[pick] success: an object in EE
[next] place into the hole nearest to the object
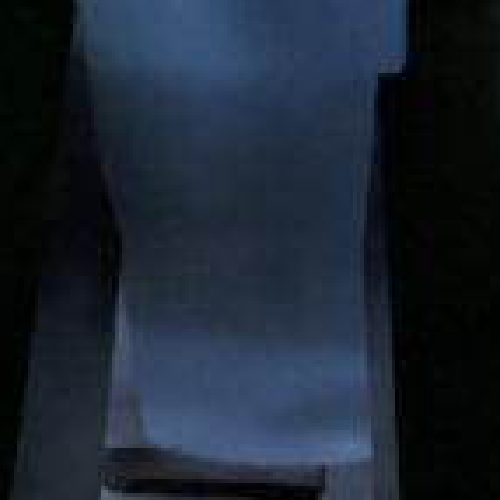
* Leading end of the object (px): [267, 449]
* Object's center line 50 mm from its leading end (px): [250, 254]
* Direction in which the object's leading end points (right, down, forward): [0.02, 0.47, 0.88]
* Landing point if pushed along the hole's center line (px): [268, 462]
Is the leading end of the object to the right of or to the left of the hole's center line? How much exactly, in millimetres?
Right, 4.7 mm
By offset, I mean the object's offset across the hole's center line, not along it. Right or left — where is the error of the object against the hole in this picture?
Right
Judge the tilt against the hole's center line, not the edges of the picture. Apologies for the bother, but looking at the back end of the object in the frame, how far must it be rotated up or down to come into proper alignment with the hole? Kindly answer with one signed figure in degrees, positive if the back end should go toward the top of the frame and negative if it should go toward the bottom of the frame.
-5°
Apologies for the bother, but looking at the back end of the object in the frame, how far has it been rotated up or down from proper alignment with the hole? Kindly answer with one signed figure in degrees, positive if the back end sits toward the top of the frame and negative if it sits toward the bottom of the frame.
+5°
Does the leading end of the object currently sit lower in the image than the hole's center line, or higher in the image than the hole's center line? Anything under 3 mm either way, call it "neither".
neither
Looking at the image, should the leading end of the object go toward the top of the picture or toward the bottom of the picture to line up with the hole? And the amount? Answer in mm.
Down, 0.8 mm
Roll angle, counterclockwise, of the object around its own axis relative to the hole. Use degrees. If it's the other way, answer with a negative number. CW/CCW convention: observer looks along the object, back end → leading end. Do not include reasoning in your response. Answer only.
-1
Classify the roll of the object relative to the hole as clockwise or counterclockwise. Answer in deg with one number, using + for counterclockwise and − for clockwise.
-1
